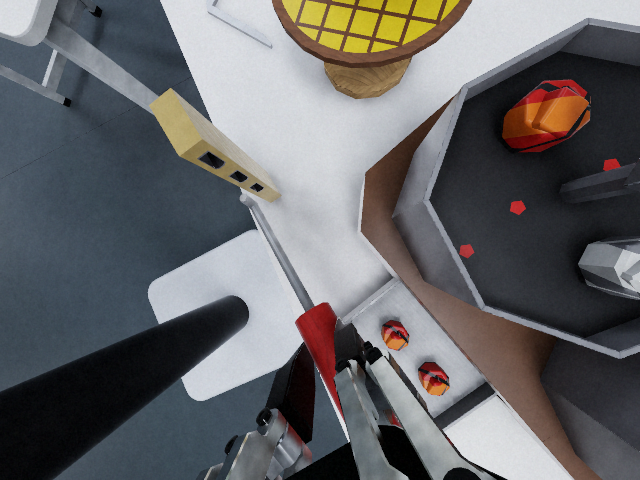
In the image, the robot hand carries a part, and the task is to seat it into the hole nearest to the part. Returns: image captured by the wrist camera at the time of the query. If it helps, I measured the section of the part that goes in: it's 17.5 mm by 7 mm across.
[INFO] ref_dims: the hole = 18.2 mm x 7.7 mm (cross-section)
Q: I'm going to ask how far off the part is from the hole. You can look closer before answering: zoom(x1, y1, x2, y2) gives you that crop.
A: zoom(200, 170, 320, 290)
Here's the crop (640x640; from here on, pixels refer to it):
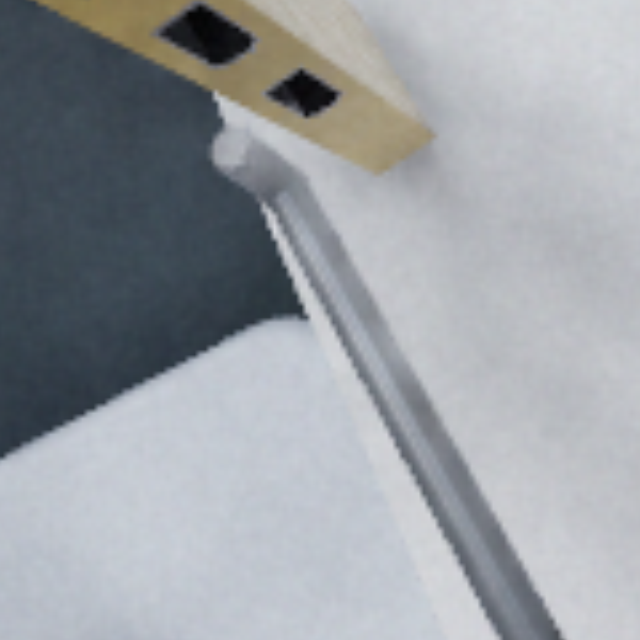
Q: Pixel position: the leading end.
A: (256, 156)
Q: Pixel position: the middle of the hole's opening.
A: (210, 37)
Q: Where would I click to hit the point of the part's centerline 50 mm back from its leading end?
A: (392, 408)
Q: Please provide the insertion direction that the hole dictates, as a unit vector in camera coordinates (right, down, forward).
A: [-0.53, -0.84, 0.09]
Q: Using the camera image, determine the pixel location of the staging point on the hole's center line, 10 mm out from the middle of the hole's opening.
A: (244, 92)
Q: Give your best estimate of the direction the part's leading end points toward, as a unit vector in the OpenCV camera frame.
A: [-0.51, -0.77, 0.39]
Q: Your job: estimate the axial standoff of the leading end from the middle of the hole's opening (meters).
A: 0.0157 m
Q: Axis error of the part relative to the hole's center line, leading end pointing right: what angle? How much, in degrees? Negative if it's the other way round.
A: 2
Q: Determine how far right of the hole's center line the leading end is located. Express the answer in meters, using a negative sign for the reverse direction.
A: -0.0035
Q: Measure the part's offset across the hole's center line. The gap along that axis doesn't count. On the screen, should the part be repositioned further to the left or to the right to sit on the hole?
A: It should be repositioned further to the right.
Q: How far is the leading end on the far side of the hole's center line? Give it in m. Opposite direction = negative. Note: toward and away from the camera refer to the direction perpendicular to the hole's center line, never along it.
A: 0.0088
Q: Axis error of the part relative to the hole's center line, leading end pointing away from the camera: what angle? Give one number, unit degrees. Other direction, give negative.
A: 18
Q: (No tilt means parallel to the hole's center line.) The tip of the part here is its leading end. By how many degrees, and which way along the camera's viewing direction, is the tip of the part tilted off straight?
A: 18° away from the camera
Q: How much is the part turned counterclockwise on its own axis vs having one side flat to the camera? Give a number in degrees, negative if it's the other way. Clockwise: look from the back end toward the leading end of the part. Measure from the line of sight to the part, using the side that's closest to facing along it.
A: 18
